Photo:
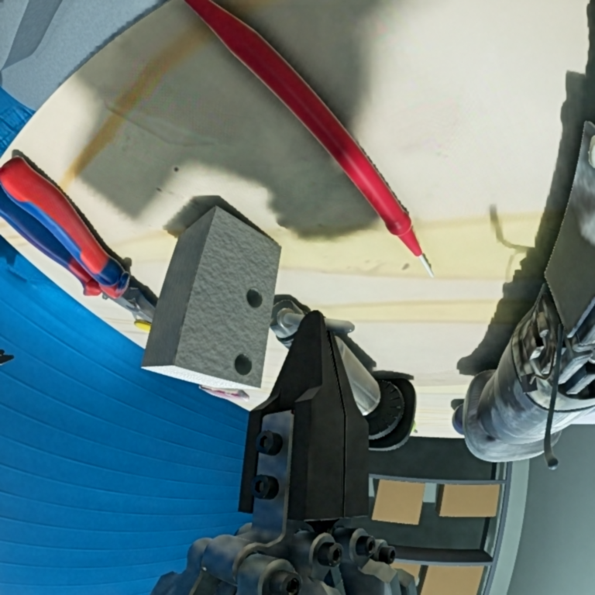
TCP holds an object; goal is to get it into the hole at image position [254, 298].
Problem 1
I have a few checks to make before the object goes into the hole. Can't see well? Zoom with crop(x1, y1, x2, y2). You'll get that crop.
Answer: crop(230, 240, 380, 390)
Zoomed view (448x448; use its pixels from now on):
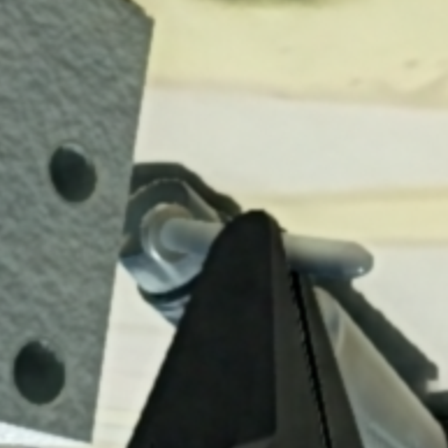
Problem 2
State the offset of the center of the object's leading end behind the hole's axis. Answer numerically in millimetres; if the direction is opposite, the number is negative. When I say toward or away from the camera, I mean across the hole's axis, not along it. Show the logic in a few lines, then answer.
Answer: Leading end at (158, 231), hole at (73, 173)
Gap along the axis ≈ 15.3 mm
Pushed straight in, it lands at (78, 250)
Its miss has a component of 16.8 px toward the viewer
Scale that way ≈ 5.76 px/mm
Offset = 16.8 / 5.76 = 2.9 mm
Answer: -2.9
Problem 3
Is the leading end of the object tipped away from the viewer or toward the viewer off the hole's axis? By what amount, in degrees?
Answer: away, 10°
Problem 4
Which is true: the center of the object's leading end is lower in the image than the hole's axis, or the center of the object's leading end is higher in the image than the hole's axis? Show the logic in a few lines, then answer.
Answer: Leading end at (158, 231), hole at (73, 173)
Gap along the axis ≈ 15.3 mm
Pushed straight in, it lands at (78, 250)
Its miss has a component of 75.7 px toward the bottom of the picture
Scale that way ≈ 7.59 px/mm
Offset = 75.7 / 7.59 = 10.0 mm
Answer: lower
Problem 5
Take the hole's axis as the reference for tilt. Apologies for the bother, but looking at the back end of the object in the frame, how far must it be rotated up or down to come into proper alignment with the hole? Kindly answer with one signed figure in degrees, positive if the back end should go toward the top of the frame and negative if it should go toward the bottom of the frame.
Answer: +13°
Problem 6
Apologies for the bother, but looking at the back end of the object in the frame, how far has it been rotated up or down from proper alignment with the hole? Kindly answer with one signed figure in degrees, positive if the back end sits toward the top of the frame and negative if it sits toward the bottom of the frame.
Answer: -13°
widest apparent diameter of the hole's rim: 61 px
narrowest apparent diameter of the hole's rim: 46 px
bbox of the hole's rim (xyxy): [49, 143, 96, 203]
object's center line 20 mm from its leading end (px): (278, 249)
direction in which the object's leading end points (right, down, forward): [-0.65, -0.04, 0.76]
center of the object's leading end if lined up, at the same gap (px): (151, 147)
